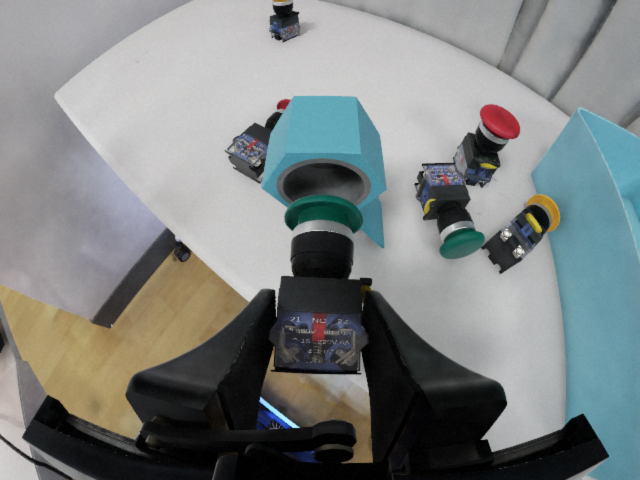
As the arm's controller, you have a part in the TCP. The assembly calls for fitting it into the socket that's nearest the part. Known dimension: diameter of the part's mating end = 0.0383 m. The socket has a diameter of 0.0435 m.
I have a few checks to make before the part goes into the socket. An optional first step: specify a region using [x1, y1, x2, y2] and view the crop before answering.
[170, 100, 490, 420]
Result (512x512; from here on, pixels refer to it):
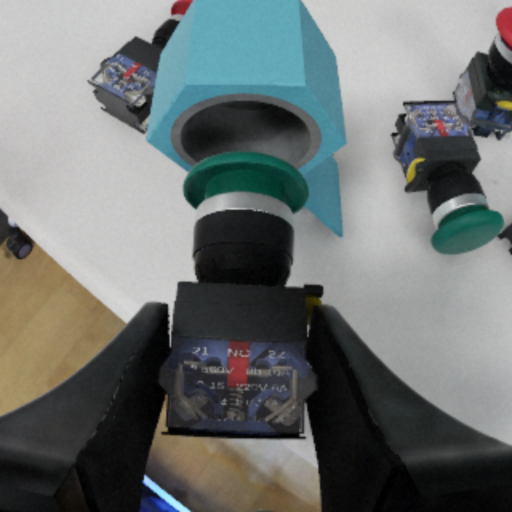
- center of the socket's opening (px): (245,142)
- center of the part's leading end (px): (246,179)
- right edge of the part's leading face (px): (302,182)
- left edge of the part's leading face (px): (189,177)
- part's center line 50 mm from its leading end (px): (237,341)
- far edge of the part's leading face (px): (245,205)
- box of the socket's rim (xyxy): [180, 100, 311, 175]
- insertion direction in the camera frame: [0.03, -0.91, 0.41]
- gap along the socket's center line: 16.3 mm
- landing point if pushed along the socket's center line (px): (247,136)

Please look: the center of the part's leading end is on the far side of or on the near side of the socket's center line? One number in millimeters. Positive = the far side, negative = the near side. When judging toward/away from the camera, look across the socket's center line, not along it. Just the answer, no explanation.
-3.4

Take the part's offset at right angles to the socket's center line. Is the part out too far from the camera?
No

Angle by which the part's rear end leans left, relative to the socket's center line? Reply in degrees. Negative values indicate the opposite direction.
+1

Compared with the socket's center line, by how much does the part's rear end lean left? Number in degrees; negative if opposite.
+1
